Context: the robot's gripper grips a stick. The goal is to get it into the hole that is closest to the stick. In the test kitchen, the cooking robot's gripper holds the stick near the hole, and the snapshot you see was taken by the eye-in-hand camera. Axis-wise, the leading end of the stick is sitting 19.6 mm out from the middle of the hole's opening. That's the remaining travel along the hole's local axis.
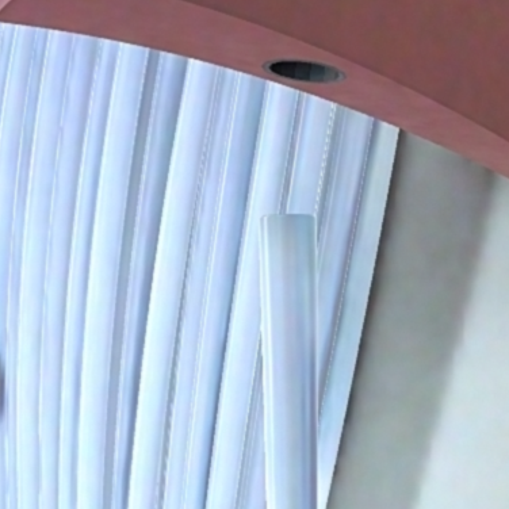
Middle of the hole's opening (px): x=304, y=71
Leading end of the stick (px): x=287, y=215
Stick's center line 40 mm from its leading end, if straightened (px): x=252, y=487
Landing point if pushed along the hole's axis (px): x=305, y=80

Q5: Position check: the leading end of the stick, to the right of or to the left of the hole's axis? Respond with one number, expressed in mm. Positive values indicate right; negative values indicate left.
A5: 0

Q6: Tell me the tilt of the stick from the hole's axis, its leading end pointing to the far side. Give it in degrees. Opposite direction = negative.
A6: -0.7

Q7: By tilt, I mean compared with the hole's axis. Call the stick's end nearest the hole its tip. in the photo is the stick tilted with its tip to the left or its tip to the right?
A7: left

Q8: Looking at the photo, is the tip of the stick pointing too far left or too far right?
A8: It's pointing too far left.

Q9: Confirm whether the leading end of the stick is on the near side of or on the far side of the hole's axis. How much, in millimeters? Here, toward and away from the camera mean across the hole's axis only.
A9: Far side, 4 mm

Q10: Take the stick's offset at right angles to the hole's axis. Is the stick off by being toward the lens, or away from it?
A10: Away from the lens, 4 mm.
